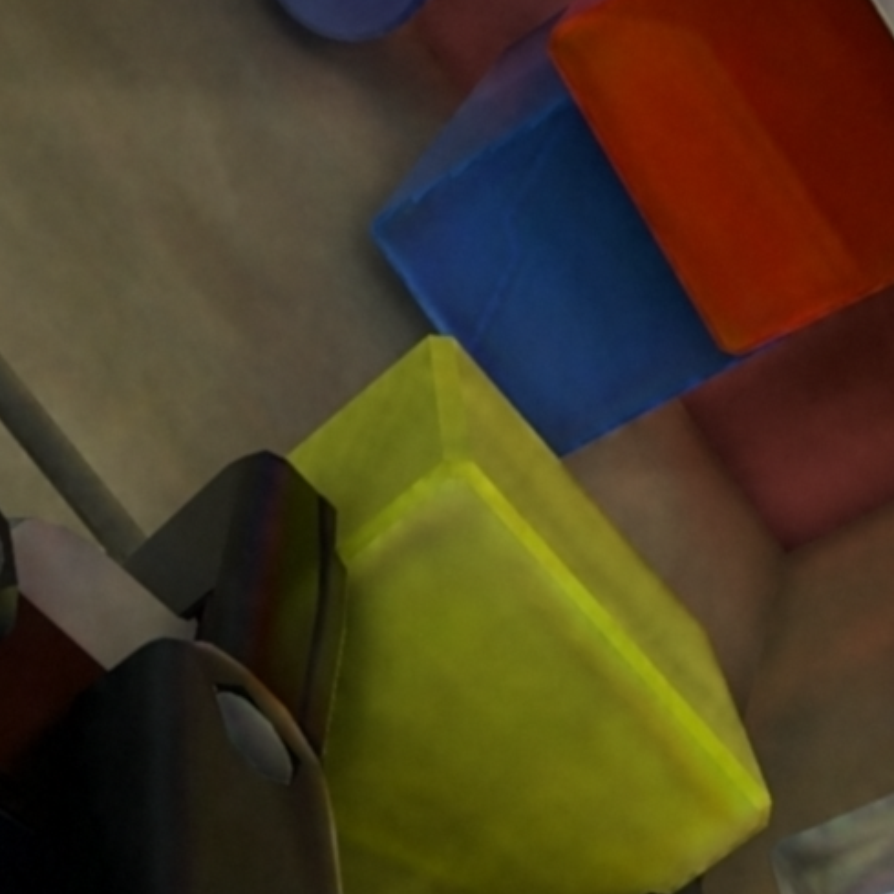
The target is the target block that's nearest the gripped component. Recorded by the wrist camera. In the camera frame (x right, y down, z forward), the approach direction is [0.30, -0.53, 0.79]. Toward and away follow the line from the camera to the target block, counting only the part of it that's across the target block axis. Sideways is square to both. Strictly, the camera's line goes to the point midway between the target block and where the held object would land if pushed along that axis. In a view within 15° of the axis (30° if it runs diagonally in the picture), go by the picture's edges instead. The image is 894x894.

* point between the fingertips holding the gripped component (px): (373, 758)
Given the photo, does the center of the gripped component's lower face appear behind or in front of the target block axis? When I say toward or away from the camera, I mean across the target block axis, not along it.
behind
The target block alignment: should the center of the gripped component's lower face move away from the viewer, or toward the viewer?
toward
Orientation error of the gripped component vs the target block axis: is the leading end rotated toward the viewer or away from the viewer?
away
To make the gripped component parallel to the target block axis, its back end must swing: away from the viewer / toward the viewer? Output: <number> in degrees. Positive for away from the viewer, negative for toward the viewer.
+13.8
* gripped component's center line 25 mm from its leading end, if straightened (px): (314, 815)
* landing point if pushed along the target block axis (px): (577, 300)
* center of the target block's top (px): (576, 279)
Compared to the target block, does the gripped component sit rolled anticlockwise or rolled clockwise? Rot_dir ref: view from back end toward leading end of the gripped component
anticlockwise
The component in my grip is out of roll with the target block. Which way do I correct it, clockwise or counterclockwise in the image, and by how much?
Clockwise, by 5.4°.
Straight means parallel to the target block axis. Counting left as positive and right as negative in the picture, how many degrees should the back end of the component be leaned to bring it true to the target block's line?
11.2°
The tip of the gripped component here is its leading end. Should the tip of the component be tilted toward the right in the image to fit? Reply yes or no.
yes
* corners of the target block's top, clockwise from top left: (360, 227), (625, 57), (800, 333), (533, 477)
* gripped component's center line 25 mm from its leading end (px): (425, 774)
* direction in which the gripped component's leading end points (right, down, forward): [0.03, -0.43, 0.90]
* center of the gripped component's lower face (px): (415, 617)
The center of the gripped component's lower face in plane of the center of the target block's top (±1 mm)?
no
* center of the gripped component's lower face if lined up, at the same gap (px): (413, 591)
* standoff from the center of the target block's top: 60 mm
